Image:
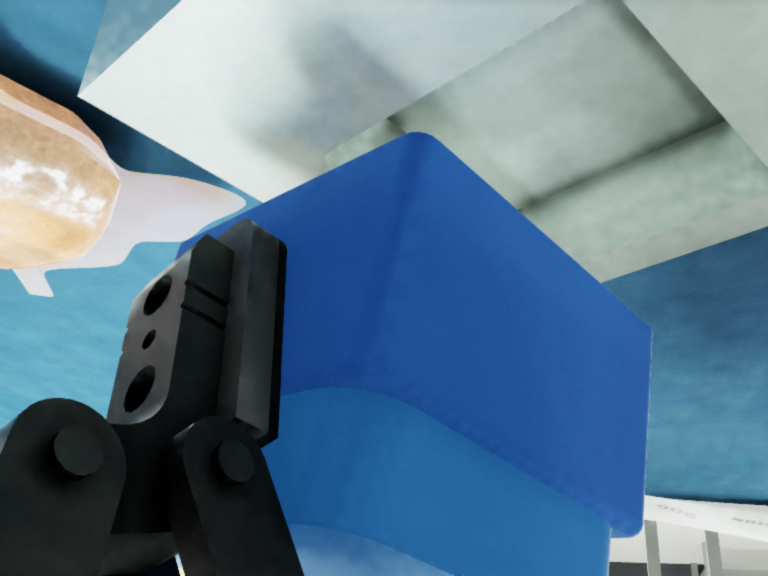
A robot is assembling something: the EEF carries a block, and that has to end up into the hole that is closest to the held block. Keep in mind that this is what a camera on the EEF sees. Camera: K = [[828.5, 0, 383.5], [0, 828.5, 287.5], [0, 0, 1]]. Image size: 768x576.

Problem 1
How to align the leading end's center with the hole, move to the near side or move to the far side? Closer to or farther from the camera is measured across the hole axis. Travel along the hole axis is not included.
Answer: Far side
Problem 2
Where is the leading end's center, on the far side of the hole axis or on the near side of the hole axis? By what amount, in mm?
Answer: Near side, 3.8 mm
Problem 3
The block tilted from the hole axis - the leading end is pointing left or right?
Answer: Right
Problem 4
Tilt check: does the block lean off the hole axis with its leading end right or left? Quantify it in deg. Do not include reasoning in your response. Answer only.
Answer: Right, 8°
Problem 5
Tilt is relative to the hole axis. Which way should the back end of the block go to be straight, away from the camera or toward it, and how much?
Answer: Away from the camera, 2 degrees.
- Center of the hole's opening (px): x=550, y=172
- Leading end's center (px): x=410, y=288
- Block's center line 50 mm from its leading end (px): x=350, y=561
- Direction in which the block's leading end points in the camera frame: [0.20, -0.85, 0.49]
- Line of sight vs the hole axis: 53°
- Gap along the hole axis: 29.3 mm
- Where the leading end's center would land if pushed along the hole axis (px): x=417, y=162
